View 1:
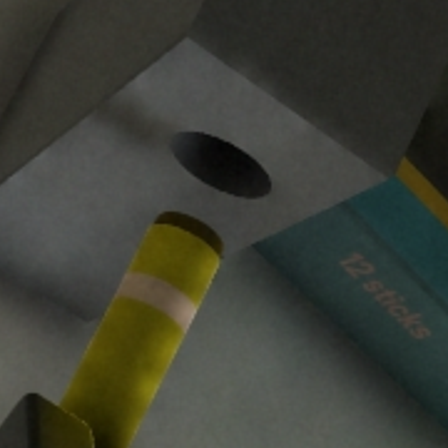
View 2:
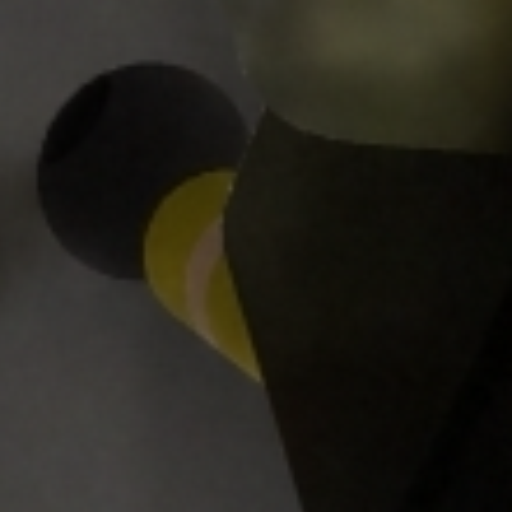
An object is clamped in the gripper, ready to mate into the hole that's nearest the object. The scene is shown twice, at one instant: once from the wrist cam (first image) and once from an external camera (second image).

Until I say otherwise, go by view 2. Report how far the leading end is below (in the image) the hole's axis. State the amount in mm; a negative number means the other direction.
2

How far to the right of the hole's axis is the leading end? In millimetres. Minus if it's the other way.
1

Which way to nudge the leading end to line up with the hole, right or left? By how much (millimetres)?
1 mm left

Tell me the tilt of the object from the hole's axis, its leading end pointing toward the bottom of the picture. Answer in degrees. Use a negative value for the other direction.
0
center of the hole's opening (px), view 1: [220, 165]
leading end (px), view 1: [192, 230]
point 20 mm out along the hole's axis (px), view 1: [135, 335]
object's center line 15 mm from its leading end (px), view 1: [128, 357]
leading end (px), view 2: [209, 239]
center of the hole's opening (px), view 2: [147, 172]
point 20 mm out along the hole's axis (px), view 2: [293, 279]
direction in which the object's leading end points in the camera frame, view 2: [-0.51, -0.35, 0.79]
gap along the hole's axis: 7 mm
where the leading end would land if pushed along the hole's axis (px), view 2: [161, 204]
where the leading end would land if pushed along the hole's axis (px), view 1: [220, 173]

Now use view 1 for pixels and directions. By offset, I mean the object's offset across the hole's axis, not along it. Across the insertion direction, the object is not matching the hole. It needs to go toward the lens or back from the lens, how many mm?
Toward the lens, 2 mm.
